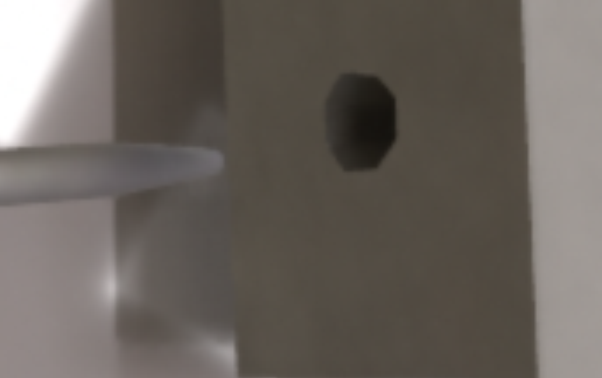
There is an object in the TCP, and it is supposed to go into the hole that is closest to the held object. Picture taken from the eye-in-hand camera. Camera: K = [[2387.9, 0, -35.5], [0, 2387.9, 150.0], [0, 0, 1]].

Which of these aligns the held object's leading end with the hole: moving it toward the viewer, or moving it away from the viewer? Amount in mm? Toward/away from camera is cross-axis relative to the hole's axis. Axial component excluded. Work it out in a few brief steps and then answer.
Leading end at (217, 161), hole at (358, 121)
Gap along the axis ≈ 25.0 mm
Pushed straight in, it lands at (369, 161)
Its miss has a component of 11.9 px toward the viewer
Scale that way ≈ 6.31 px/mm
Offset = 11.9 / 6.31 = 1.9 mm
So: away, 1.9 mm
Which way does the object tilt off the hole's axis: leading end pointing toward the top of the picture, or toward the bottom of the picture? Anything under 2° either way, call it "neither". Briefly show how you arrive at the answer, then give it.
Leading end at (217, 161)
20 mm back along its center line: (84, 171)
If it were straight, that would be at (82, 161)
The difference has a component of 10.3 px toward the bottom of the picture
At about 9.37 px/mm, that's 10.3 / 9.37 = 1.1 mm
Its rear end leans asin(1.1 / 20) = 3° that way, so its leading end points toward the top of the picture
So: up
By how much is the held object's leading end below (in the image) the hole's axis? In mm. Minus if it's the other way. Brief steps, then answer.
Leading end at (217, 161), hole at (358, 121)
Gap along the axis ≈ 25.0 mm
Pushed straight in, it lands at (369, 161)
Its miss has a component of 39.9 px toward the bottom of the picture
Scale that way ≈ 8.42 px/mm
Offset = 39.9 / 8.42 = 4.7 mm
So: 4.7
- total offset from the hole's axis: 5.1 mm
